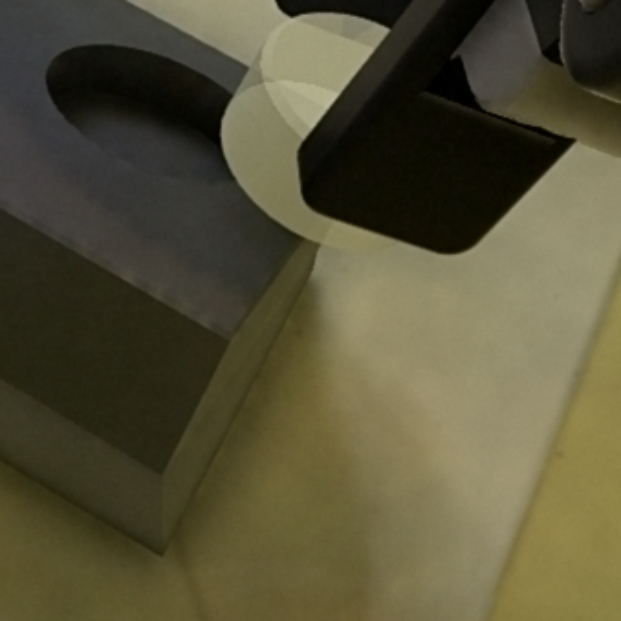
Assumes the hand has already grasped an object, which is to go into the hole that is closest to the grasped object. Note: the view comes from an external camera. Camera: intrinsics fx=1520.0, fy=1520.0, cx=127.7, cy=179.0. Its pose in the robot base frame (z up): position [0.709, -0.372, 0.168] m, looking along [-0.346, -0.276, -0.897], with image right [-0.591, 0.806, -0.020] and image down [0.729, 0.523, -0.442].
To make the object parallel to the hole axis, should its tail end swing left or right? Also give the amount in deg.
Left, 4°

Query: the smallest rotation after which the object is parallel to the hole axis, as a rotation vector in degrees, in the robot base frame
[6, -11, 4]

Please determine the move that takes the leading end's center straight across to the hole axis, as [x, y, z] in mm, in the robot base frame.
[0.1, -22.2, 0.1]

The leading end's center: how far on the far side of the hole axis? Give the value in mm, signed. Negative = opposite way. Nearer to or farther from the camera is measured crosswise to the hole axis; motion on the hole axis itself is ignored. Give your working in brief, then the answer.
Leading end at (324, 162), hole at (157, 109)
Gap along the axis ≈ 6.1 mm
Pushed straight in, it lands at (304, 201)
Its miss has a component of 21.7 px closer to the camera
Scale that way ≈ 3.82 px/mm
Offset = 21.7 / 3.82 = 5.7 mm
Answer: -5.7

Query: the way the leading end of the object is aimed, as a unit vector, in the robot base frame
[0.42, -0.13, -0.90]

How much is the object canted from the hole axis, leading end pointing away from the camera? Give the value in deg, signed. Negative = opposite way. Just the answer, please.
13

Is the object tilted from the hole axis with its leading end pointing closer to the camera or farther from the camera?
Farther

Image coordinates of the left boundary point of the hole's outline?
(51, 60)

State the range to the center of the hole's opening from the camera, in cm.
19.4 cm

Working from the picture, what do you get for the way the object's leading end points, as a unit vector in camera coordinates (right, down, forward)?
[-0.33, 0.64, 0.69]

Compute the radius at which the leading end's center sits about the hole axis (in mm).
22.2 mm
